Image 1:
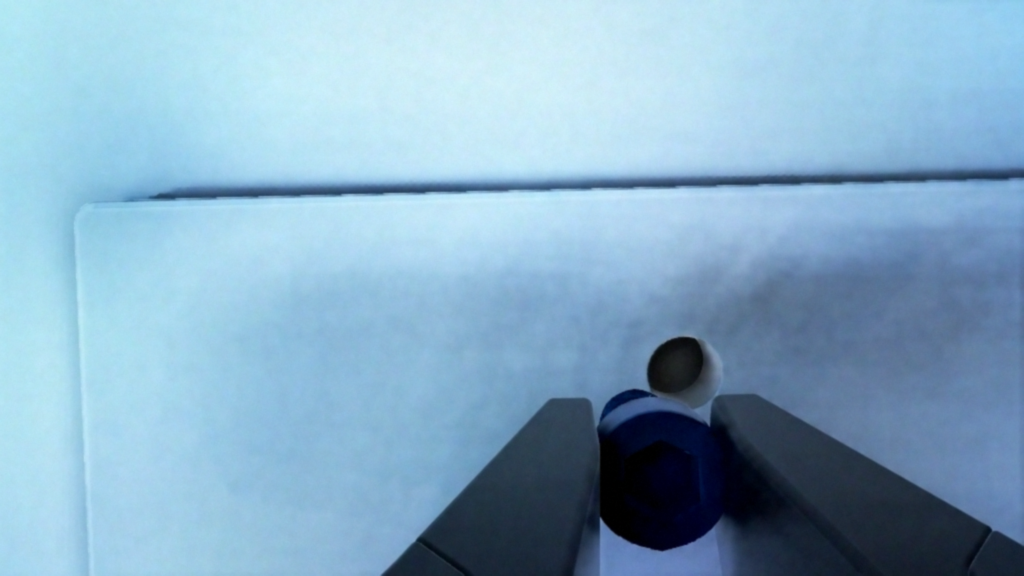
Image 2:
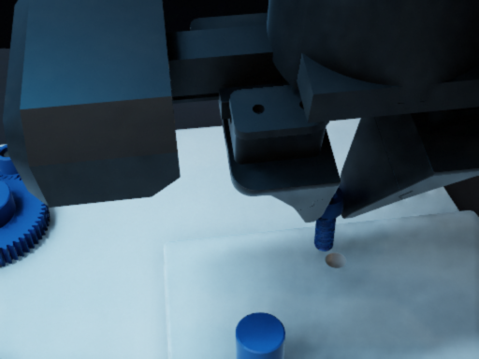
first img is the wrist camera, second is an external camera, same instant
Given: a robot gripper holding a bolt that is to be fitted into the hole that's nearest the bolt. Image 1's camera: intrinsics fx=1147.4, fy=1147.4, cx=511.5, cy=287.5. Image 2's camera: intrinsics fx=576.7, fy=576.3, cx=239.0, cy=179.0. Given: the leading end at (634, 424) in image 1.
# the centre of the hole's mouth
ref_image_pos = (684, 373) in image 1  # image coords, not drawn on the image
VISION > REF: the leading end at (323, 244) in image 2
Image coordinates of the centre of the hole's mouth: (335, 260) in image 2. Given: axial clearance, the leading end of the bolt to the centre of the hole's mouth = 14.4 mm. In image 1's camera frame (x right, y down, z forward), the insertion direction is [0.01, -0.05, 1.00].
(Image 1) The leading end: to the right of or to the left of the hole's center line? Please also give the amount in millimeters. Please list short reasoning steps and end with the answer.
Leading end at (634, 424), hole at (684, 373)
Gap along the axis ≈ 14.4 mm
Pushed straight in, it lands at (623, 404)
Its miss has a component of 61.6 px to the left
Scale that way ≈ 8.13 px/mm
Offset = 61.6 / 8.13 = 7.6 mm
Answer: 7.6 mm left
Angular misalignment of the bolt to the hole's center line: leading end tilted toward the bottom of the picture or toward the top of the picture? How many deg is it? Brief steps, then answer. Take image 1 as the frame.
Leading end at (634, 424)
20 mm back along its center line: (652, 462)
If it were straight, that would be at (656, 460)
The difference has a component of 1.3 px toward the bottom of the picture
At about 10.63 px/mm, that's 1.3 / 10.63 = 0.1 mm
Its rear end leans asin(0.1 / 20) = 0° that way
Answer: 0 degrees
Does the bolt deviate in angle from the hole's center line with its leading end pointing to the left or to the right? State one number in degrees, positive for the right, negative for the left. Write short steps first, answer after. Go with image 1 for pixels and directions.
Leading end at (634, 424)
20 mm back along its center line: (652, 462)
If it were straight, that would be at (656, 460)
The difference has a component of 3.7 px to the left
At about 10.74 px/mm, that's 3.7 / 10.74 = 0.3 mm
Its rear end leans asin(0.3 / 20) = 1° that way, so its leading end points to the right
Answer: 1
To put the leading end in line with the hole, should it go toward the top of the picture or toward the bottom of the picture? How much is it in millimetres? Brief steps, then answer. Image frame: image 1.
Leading end at (634, 424), hole at (684, 373)
Gap along the axis ≈ 14.4 mm
Pushed straight in, it lands at (623, 404)
Its miss has a component of 30.8 px toward the bottom of the picture
Scale that way ≈ 8.08 px/mm
Offset = 30.8 / 8.08 = 3.8 mm
Answer: 3.8 mm up
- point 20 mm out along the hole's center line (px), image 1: (712, 397)
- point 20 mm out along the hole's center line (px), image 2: (340, 226)
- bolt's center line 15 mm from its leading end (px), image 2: (326, 218)
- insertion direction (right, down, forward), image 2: [0.01, 0.78, 0.63]
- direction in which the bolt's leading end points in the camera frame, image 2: [0.03, 0.77, 0.63]
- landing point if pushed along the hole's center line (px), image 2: (320, 268)
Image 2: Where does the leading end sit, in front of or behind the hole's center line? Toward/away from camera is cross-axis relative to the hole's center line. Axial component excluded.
in front
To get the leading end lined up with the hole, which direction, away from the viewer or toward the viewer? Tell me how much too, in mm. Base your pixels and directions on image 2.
6.0 mm away
